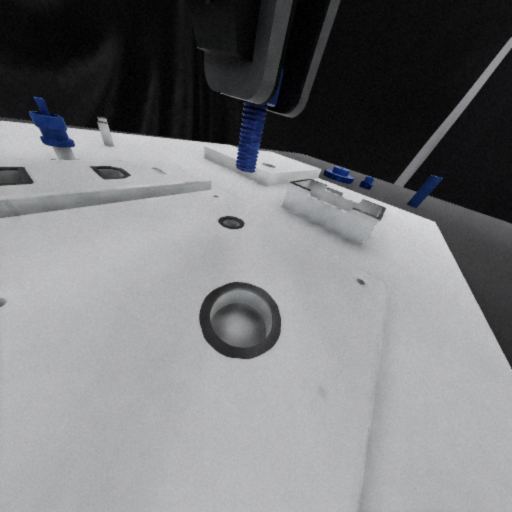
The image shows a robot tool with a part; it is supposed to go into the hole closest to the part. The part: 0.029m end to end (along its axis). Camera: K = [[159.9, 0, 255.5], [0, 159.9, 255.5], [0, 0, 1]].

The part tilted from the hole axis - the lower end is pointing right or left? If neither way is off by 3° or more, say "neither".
neither
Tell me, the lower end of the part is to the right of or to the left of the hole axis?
right
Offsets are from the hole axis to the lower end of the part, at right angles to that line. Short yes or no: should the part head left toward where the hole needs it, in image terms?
Yes
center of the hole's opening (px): x=231, y=222
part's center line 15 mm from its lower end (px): x=253, y=121
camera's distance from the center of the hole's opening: 8.2 cm
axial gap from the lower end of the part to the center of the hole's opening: 0.0248 m
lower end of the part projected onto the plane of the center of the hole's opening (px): x=237, y=223
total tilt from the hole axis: 1°
